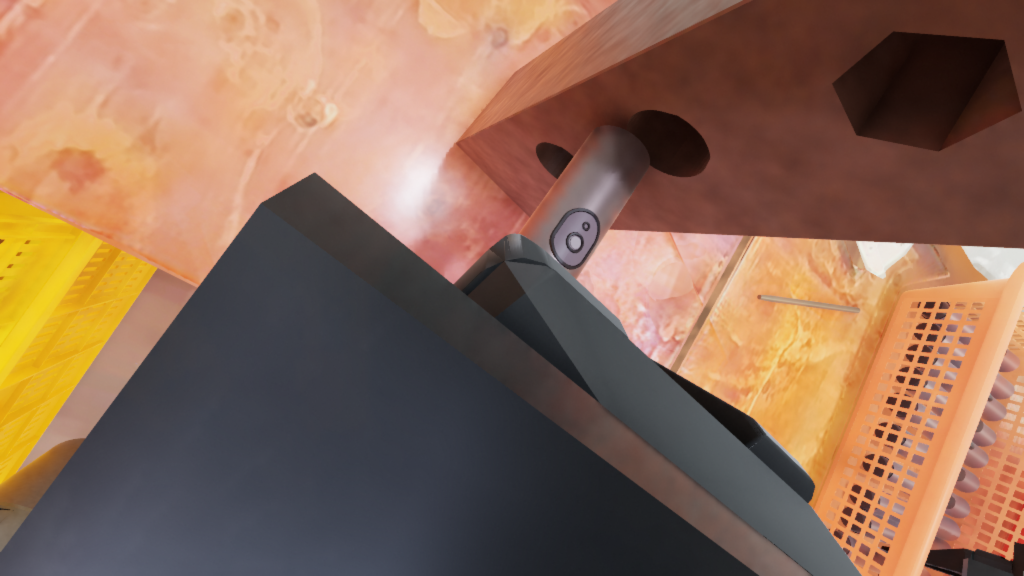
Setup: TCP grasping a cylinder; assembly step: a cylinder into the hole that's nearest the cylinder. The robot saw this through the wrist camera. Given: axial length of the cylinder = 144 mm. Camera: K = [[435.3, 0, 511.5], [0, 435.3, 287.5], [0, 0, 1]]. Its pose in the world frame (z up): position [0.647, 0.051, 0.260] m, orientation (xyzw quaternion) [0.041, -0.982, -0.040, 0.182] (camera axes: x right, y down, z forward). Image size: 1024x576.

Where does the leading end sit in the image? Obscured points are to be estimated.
[618, 152]
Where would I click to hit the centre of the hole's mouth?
[666, 145]
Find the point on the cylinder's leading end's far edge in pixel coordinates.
[607, 169]
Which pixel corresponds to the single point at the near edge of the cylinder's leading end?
[631, 132]
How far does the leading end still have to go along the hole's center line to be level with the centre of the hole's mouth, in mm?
5 mm
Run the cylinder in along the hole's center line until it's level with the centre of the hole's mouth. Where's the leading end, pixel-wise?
[626, 141]
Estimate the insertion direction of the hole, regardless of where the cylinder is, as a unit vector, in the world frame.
[-0.56, -0.83, 0.00]
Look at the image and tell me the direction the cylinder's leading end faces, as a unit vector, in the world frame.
[-0.55, -0.82, -0.12]
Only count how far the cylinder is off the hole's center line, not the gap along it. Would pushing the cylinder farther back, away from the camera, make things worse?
Yes
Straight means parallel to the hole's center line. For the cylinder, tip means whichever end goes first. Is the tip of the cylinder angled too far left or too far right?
Too far left
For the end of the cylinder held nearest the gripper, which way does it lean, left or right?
right
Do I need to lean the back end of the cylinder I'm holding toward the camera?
No.
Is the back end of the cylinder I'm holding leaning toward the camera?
Yes.
